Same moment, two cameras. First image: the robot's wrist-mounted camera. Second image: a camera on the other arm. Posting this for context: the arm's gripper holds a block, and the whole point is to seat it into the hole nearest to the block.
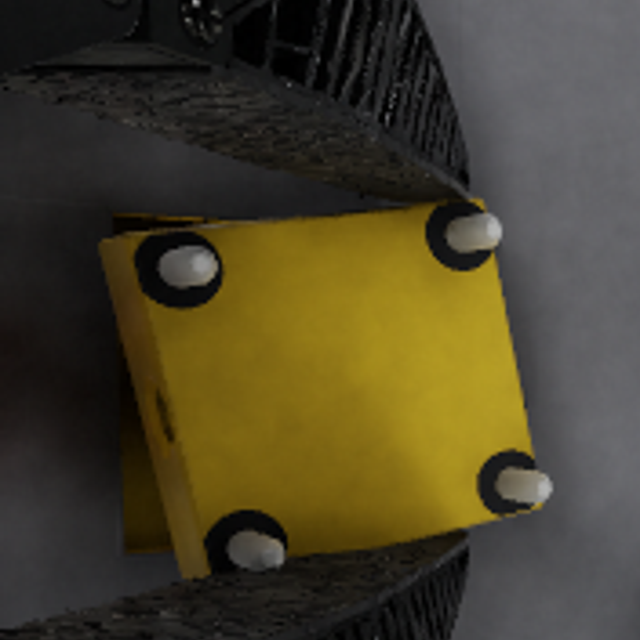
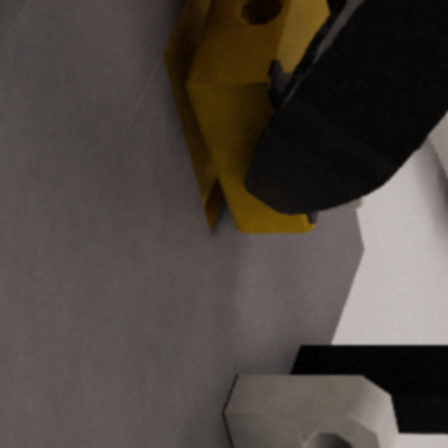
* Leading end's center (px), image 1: (314, 383)
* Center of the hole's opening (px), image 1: (303, 385)
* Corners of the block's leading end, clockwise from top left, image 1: (96, 244), (436, 208), (495, 497), (180, 576)
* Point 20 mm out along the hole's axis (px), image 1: (346, 387)
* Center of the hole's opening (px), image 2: (216, 86)
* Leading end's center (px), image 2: (232, 87)
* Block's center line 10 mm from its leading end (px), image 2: (273, 86)
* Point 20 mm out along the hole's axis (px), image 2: (300, 83)
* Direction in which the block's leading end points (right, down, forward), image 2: [-0.95, -0.06, 0.29]
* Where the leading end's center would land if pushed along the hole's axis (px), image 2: (217, 87)
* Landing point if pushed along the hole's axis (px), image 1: (307, 382)
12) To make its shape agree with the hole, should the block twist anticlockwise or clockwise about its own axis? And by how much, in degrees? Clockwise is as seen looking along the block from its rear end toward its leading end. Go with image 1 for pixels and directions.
Clockwise, 11°
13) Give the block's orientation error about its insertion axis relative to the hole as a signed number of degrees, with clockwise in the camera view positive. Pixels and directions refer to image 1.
-11°
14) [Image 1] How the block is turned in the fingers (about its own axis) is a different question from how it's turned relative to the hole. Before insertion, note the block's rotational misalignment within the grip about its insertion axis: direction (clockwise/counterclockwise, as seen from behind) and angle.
Counterclockwise, 12°
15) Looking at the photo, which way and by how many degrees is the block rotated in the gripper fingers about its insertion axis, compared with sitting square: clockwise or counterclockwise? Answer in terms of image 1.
counterclockwise, 12°
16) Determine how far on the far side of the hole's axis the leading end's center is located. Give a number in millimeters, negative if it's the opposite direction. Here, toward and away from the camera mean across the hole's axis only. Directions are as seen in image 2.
0.6
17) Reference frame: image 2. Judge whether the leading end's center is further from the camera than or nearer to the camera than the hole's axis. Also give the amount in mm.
Further, 0.6 mm
